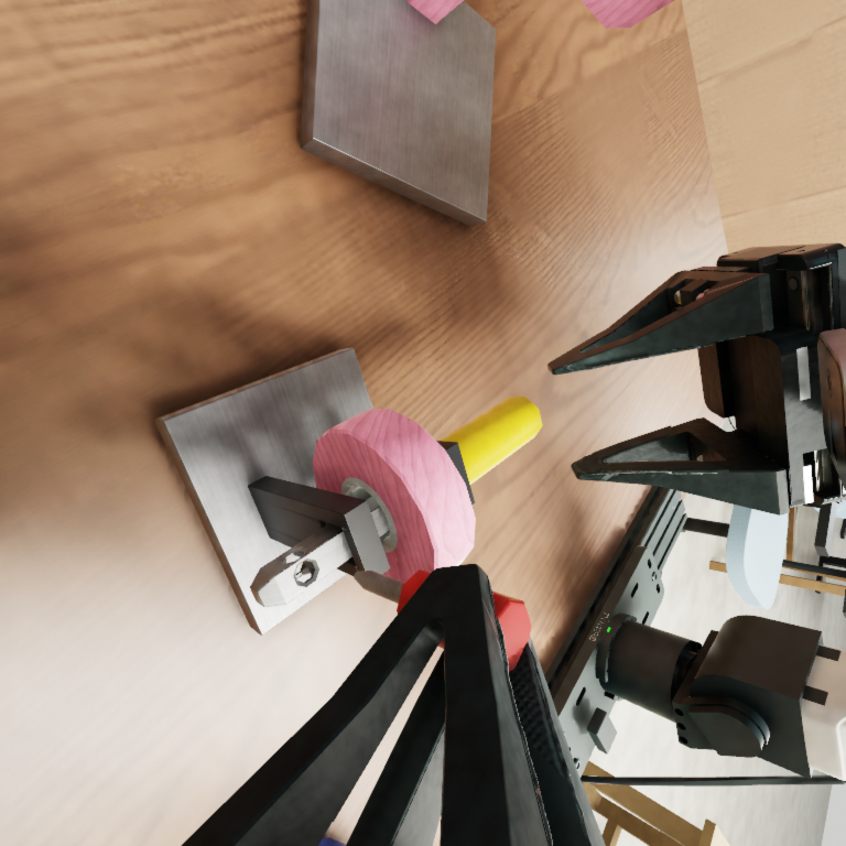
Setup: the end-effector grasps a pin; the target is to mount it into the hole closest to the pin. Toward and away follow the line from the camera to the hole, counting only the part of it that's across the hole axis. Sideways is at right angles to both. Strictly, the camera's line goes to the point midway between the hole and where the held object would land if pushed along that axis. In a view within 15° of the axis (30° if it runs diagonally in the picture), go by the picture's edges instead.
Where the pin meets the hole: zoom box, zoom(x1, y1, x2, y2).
zoom(290, 510, 450, 670)
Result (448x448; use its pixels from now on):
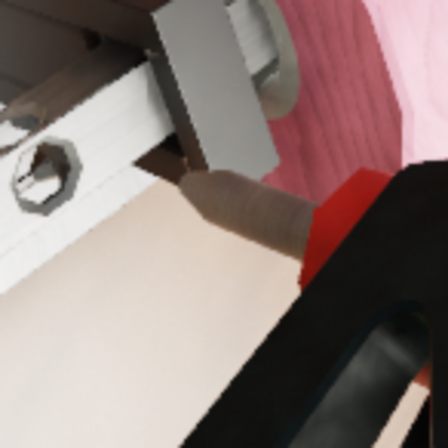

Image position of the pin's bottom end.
(186, 183)

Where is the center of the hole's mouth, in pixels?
(47, 175)

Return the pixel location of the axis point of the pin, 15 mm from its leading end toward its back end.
(275, 218)

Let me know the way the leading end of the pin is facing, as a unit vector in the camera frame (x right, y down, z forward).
[-0.68, 0.00, 0.73]

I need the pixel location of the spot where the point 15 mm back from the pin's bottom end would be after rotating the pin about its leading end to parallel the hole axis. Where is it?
(271, 222)

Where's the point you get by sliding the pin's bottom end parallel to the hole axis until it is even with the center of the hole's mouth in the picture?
(73, 132)

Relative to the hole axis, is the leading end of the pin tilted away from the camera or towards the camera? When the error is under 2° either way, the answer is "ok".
ok

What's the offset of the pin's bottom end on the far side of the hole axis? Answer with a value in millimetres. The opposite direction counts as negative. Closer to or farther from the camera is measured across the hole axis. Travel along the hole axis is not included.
0.5

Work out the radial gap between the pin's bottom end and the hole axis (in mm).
5.7
